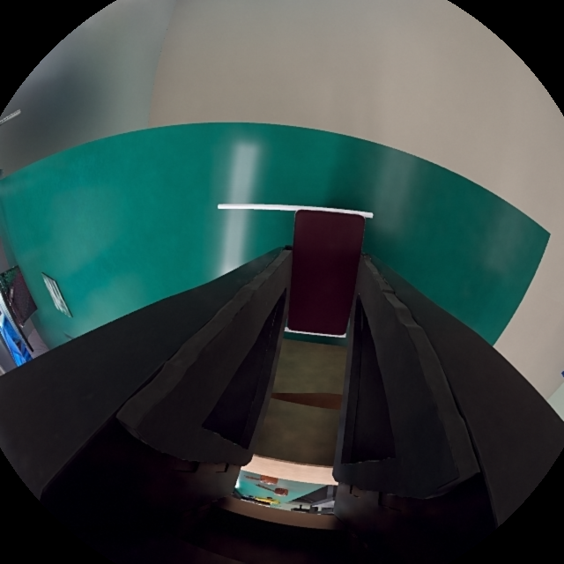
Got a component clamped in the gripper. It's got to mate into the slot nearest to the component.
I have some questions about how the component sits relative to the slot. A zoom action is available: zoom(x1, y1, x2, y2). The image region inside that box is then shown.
zoom(120, 150, 450, 480)
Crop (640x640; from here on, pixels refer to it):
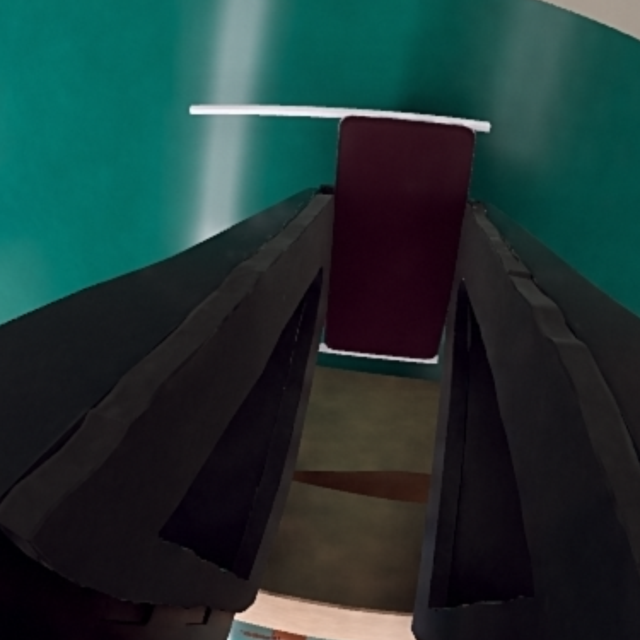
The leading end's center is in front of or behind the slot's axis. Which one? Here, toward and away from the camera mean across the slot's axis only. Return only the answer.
Behind
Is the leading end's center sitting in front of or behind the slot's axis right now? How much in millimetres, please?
Behind, 7 mm
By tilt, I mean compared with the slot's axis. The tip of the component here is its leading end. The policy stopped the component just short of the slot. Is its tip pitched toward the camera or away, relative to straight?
Its tip is pitched toward the camera.
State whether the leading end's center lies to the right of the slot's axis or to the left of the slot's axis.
Left
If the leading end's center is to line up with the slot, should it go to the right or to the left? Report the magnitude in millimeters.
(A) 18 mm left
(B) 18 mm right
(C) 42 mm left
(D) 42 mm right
B
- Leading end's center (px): x=318, y=351
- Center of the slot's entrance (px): x=388, y=484
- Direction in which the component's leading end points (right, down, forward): [-0.06, 0.96, 0.29]
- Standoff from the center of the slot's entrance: 33 mm
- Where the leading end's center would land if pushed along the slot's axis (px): x=314, y=451
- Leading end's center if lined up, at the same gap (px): x=413, y=387
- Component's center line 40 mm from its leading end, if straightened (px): x=325, y=138
